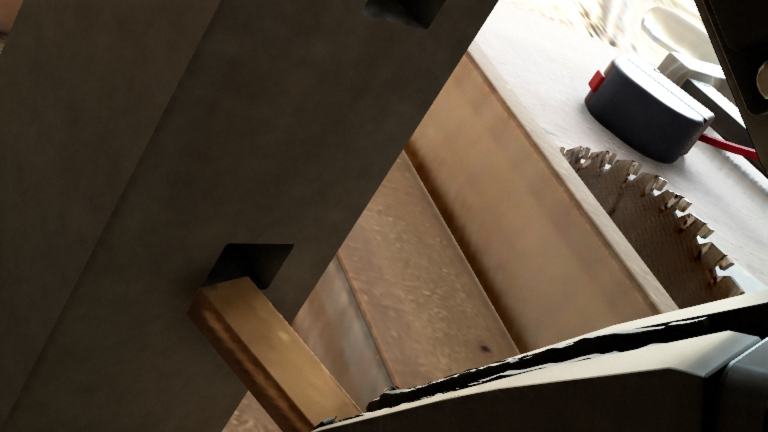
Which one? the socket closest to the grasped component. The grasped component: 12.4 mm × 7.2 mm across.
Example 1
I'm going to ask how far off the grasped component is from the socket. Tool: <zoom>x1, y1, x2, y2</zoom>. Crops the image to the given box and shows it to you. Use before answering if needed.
<zoom>10, 112, 330, 432</zoom>
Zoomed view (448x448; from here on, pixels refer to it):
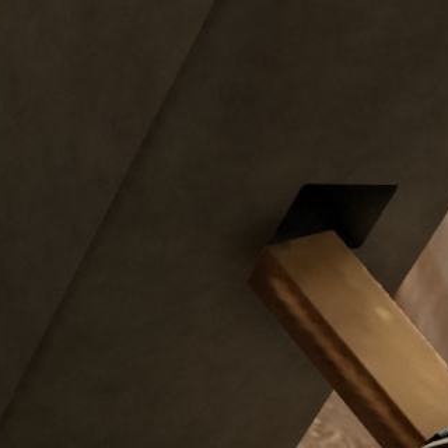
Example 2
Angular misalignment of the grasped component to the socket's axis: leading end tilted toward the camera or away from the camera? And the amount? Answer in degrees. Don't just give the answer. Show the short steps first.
Leading end at (287, 253)
20 mm back along its center line: (376, 358)
If it were straight, that would be at (360, 359)
The difference has a component of 11.0 px away from the camera
At about 3.69 px/mm, that's 11.0 / 3.69 = 3.0 mm
Its back end leans asin(3.0 / 20) = 9° that way, so its leading end points toward the camera
So: 9° toward
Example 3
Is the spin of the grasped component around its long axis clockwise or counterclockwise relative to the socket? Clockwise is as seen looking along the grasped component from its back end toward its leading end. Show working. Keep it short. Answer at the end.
Across its leading end, its midline runs from (253, 264) to (321, 242)
Matched to the socket, that would run from (255, 259) to (318, 246)
So it's rolled about 8° counterclockwise
So: Counterclockwise
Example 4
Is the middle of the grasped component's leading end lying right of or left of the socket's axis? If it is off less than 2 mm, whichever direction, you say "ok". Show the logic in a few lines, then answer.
Leading end at (287, 253), socket at (332, 217)
Gap along the axis ≈ 2.7 mm
Pushed straight in, it lands at (278, 239)
Its miss has a component of 57.1 px left
Scale that way ≈ 7.29 px/mm
Offset = 57.1 / 7.29 = 7.8 mm
So: Left
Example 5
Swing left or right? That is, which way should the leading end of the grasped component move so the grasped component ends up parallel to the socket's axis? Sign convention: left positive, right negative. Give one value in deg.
-5
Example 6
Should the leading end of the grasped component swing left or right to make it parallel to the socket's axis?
Right
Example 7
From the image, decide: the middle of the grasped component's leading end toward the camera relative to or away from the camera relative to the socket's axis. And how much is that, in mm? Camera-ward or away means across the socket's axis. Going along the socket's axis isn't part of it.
3.1 mm toward
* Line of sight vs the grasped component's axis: 65°
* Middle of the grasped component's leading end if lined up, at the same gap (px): (342, 230)
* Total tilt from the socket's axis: 10°
